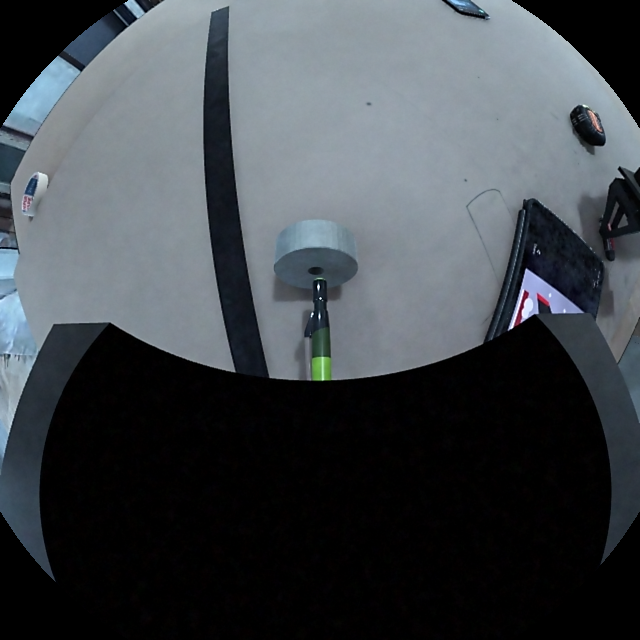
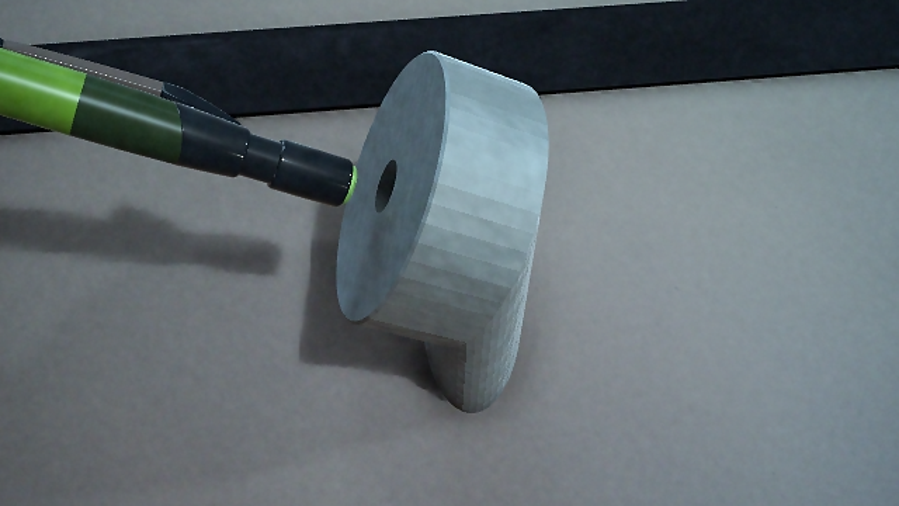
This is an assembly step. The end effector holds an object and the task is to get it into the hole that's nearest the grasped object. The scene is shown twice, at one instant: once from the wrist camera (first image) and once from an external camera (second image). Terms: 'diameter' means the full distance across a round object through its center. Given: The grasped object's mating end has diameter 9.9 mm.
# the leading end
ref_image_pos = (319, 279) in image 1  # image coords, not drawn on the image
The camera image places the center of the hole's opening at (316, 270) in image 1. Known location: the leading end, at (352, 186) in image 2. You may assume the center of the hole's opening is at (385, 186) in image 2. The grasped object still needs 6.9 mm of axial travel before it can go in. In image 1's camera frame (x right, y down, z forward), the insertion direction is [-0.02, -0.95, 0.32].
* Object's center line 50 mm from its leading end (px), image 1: (321, 355)
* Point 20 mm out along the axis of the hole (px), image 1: (316, 298)
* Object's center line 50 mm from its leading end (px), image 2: (90, 108)
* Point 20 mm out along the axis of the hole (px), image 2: (290, 157)
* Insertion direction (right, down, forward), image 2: [0.90, 0.25, 0.36]
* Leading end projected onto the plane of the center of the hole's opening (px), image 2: (384, 195)
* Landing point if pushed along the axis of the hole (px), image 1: (319, 270)
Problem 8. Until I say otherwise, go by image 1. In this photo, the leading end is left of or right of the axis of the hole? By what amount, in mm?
Right, 2.3 mm
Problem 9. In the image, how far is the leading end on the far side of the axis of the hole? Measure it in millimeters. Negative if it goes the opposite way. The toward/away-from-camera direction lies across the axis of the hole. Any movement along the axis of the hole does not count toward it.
0.0
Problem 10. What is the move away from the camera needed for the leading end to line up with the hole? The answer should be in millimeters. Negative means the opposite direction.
0.0
